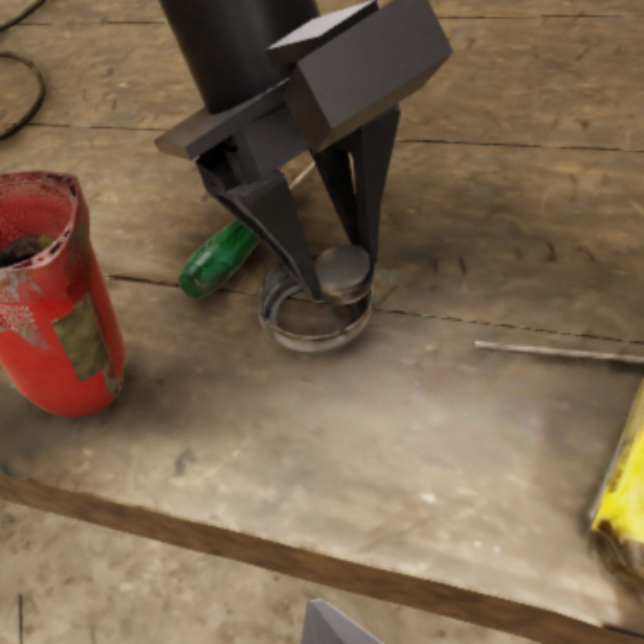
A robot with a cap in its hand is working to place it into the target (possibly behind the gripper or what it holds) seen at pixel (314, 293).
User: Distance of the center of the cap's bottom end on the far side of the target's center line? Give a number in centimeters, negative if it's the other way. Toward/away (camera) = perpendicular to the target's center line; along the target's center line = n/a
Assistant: -0.11
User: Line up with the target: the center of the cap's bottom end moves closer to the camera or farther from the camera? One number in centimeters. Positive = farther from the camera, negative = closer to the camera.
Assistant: 0.11
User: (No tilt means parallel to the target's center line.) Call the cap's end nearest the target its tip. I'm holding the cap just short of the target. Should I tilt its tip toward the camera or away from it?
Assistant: Toward the camera.
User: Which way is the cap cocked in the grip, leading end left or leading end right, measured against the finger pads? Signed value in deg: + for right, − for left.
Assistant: 0
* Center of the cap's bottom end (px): (342, 281)
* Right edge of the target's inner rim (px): (371, 293)
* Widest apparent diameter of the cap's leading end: 63 px
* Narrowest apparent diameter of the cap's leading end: 47 px
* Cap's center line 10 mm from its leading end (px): (341, 268)
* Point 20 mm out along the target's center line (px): (315, 265)
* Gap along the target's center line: 1.01 cm
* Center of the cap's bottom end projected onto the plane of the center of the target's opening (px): (341, 295)
